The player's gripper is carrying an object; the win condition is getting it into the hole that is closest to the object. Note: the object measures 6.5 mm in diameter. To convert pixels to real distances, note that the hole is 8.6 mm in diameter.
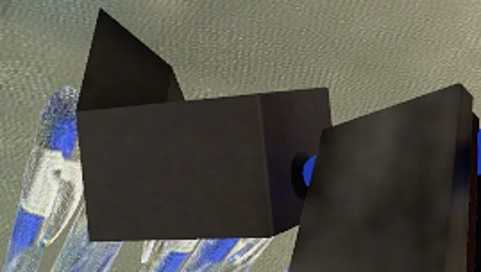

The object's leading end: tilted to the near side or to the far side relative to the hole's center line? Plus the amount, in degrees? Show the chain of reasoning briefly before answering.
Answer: If it were straight, the object would be seen about 64° from end-on
It's seen about 48° from end-on
Its tail end leans 64 - 48 = 16° to the near side, so its leading end points to the far side
Answer: Far side, 16°

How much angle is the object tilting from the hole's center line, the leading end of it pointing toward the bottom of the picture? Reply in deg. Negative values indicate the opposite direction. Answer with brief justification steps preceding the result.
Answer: Leading end at [310, 174]
10 mm back along its center line: [357, 168]
If it were straight, that would be at [366, 171]
The difference has a component of 3.7 px toward the top of the picture
At about 6.31 px/mm, that's 3.7 / 6.31 = 0.6 mm
Its tail end leans asin(0.6 / 10) = 3° that way, so its leading end points toward the bottom of the picture
Answer: 3

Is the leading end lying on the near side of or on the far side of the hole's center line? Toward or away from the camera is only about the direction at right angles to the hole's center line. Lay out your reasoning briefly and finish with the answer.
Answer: Leading end at [310, 174], hole at [302, 175]
Gap along the axis ≈ 3.5 mm
Pushed straight in, it lands at [291, 175]
Its miss has a component of 10.8 px to the near side
Scale that way ≈ 2.7 px/mm
Offset = 10.8 / 2.7 = 4.0 mm
Answer: Near side
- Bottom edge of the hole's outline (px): [303, 200]
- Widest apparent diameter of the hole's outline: 50 px
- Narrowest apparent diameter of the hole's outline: 22 px
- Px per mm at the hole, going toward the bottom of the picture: 5.9
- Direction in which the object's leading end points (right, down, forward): [-0.77, 0.16, 0.61]
